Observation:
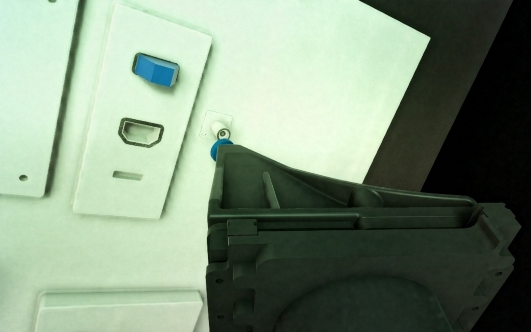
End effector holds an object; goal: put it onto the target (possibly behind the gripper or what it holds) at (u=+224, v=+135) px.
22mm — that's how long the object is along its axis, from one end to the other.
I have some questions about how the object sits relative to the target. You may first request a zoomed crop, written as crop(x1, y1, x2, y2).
crop(180, 100, 280, 200)
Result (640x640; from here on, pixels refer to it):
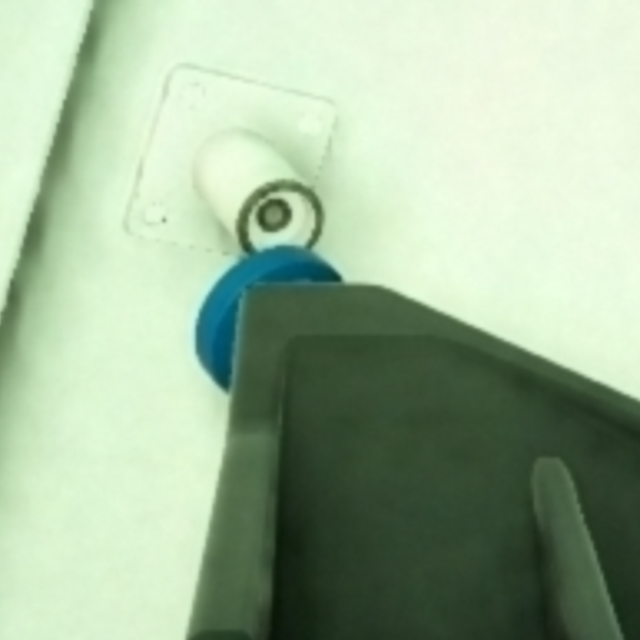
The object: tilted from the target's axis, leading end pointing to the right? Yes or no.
No
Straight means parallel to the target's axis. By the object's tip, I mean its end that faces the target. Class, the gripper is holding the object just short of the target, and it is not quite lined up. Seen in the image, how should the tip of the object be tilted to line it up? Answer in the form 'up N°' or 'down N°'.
down 8°
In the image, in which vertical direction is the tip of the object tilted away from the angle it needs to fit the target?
Up
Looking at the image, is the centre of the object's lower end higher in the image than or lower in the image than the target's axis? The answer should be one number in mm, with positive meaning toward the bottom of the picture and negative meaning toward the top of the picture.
4
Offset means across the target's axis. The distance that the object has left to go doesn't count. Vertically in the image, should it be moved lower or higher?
Higher
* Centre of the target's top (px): (281, 224)
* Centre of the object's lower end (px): (263, 314)
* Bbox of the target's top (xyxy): [237, 181, 324, 266]
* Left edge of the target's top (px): (237, 231)
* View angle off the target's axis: 28°
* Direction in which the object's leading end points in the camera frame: [-0.56, -0.51, 0.65]
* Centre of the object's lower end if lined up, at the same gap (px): (317, 265)
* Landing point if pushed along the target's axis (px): (229, 271)
